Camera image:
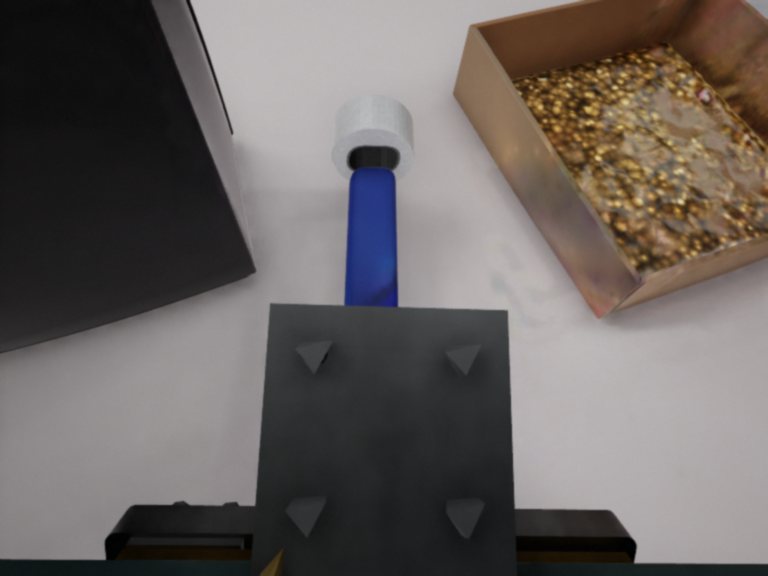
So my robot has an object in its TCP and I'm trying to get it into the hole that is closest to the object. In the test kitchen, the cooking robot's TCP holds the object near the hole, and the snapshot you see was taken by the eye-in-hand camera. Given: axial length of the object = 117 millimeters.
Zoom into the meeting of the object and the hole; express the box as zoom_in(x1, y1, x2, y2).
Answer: zoom_in(280, 110, 490, 320)
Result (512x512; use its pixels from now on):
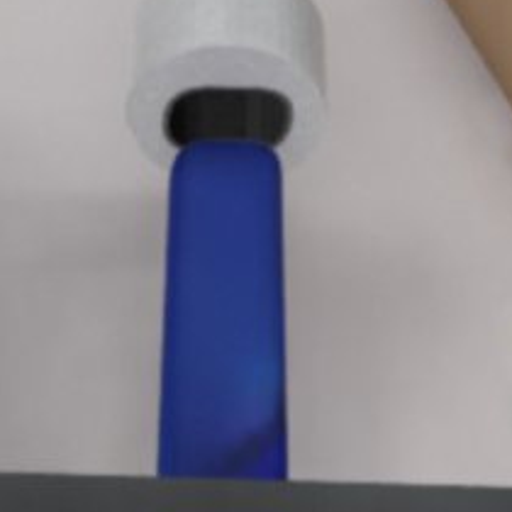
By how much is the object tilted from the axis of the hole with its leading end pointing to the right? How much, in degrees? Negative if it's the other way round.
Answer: 0
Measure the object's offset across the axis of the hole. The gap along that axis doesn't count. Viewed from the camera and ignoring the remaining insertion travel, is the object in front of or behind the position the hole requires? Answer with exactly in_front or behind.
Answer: behind
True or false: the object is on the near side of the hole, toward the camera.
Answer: False
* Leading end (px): [225, 153]
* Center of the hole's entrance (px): [227, 121]
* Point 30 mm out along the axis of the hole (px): [226, 270]
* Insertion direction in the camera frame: [-0.01, -0.89, 0.46]
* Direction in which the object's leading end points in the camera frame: [0.00, -0.88, 0.48]
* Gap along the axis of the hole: 1.3 mm
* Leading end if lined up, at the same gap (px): [227, 127]
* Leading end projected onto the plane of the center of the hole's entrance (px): [225, 147]
